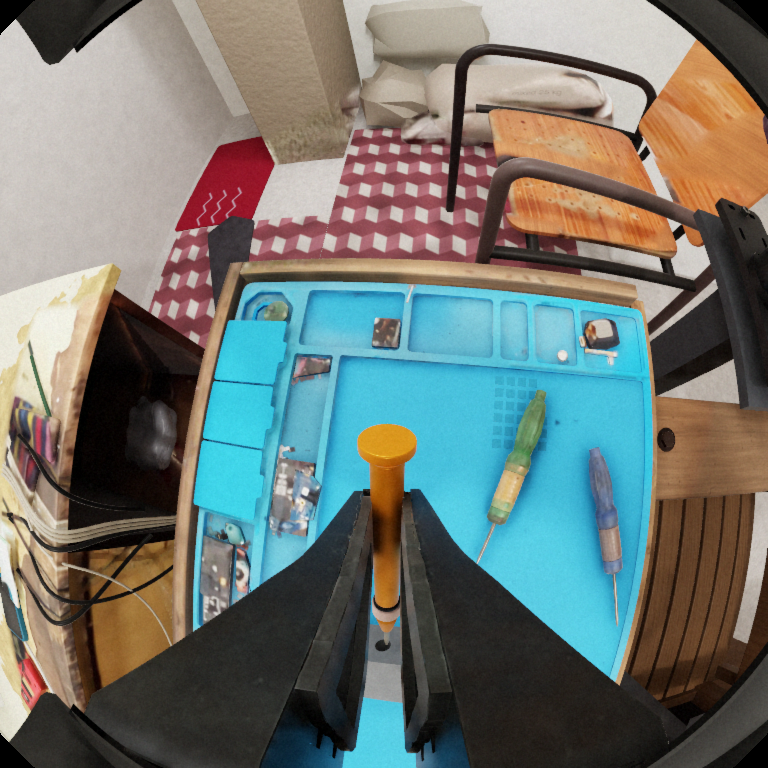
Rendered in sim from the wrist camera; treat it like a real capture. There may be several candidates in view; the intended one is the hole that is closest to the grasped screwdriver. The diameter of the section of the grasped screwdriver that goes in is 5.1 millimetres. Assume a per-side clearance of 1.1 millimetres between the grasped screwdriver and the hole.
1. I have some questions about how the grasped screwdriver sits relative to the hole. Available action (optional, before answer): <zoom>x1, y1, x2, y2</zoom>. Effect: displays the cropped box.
<zoom>330, 590, 430, 690</zoom>
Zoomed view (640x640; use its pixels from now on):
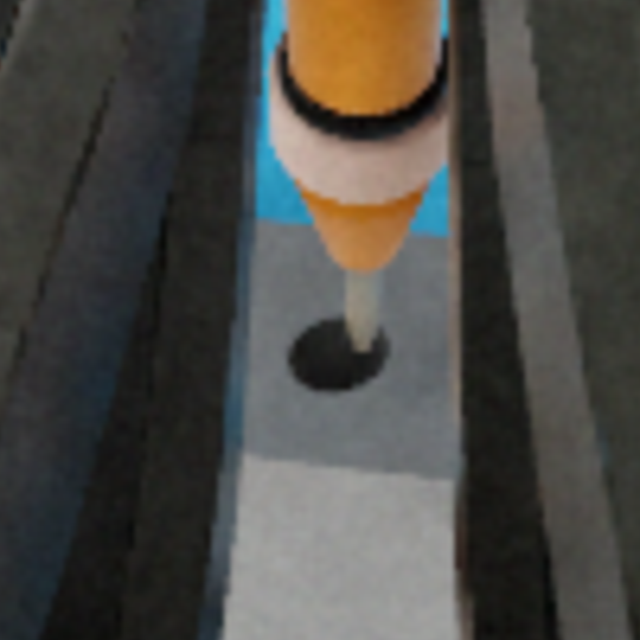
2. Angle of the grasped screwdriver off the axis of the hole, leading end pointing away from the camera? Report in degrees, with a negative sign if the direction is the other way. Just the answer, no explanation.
17.0
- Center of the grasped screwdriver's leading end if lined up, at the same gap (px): [316, 301]
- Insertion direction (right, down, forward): [0.22, 0.96, 0.20]
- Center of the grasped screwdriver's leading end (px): [362, 347]
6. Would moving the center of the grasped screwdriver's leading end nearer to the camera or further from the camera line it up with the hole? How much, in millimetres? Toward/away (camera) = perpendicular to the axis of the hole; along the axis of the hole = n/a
5.5 mm further
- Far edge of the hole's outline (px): [324, 319]
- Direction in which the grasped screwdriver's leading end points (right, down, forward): [0.00, 0.90, 0.43]
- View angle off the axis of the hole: 38.3°
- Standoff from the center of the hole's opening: 6.8 mm
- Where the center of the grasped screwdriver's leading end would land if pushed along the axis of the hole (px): [383, 399]
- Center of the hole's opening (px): [338, 354]
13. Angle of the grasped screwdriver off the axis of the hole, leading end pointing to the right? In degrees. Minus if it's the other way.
-7.6
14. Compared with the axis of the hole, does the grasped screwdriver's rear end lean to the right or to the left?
Right
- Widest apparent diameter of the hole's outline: 102 px
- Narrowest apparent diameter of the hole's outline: 74 px
